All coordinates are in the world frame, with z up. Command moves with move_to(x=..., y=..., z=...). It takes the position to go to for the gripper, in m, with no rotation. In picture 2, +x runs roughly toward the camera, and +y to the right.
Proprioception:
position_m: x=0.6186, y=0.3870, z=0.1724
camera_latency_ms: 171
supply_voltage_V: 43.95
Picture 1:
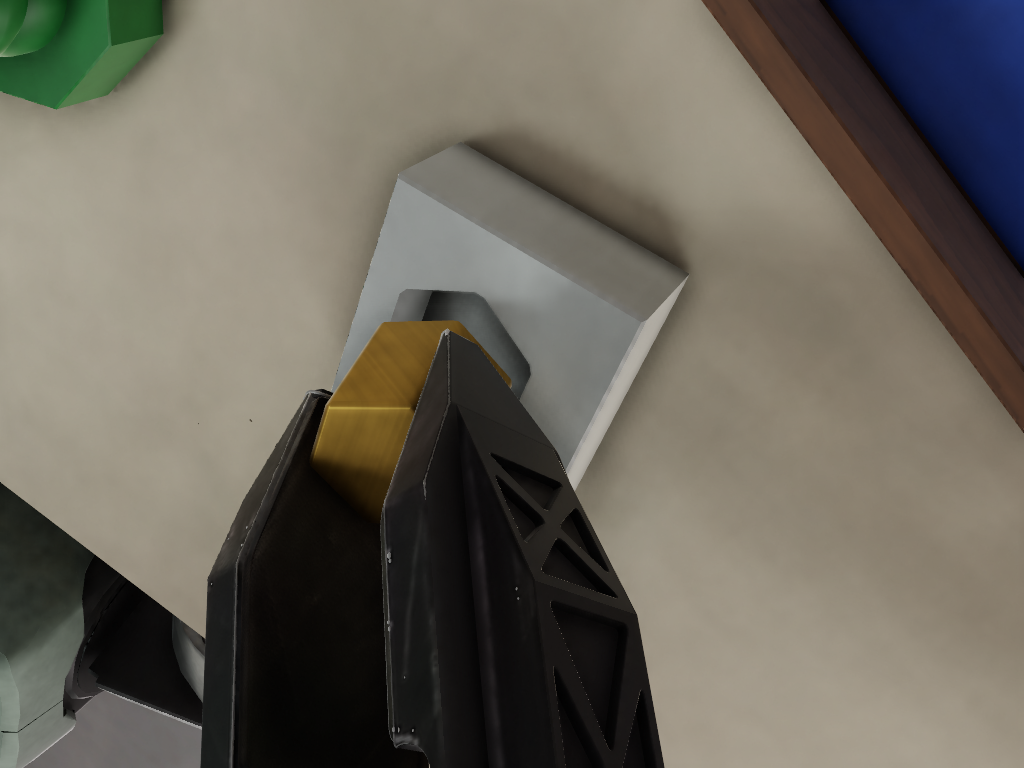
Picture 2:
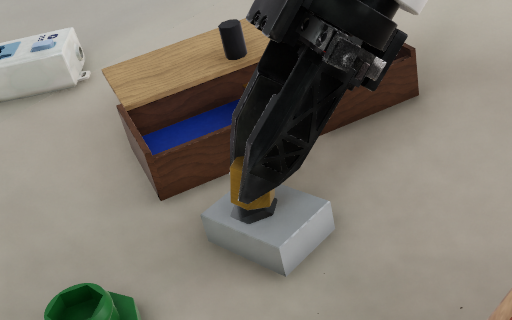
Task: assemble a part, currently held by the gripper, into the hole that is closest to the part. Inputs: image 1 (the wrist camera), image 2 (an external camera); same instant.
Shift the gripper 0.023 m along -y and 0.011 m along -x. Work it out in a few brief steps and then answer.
Now at x=0.6186, y=0.3870, z=0.1724
Move by x=-0.0110, y=-0.0230, z=0.0000
x: 0.6186 - 0.0110 = 0.6076
y: 0.3870 - 0.0230 = 0.3640
z: 0.1724 + 0.0000 = 0.1724
Final answer: move_to(x=0.6076, y=0.3640, z=0.1724)
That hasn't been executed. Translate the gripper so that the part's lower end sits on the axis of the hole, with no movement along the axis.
move_to(x=0.6186, y=0.3867, z=0.1724)
